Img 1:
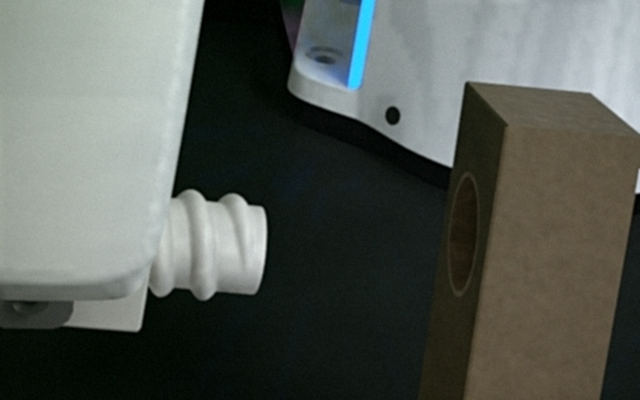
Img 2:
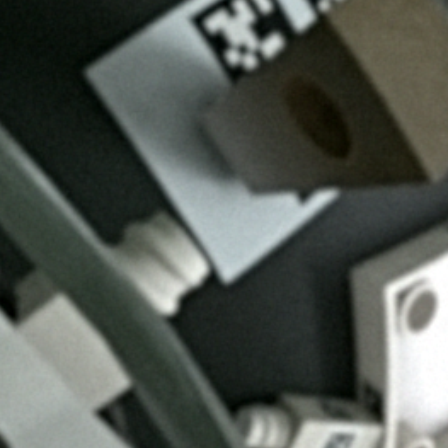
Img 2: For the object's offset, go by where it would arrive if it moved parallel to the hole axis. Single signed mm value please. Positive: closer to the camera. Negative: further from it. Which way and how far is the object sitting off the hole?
-7.0
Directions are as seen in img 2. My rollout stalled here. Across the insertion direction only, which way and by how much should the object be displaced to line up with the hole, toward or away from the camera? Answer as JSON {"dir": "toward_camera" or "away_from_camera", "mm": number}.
{"dir": "toward_camera", "mm": 7.0}
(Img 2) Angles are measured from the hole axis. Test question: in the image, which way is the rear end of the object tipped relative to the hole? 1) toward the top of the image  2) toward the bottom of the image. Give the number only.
2
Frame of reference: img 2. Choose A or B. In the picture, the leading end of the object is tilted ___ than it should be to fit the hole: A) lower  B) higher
B
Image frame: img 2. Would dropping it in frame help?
No
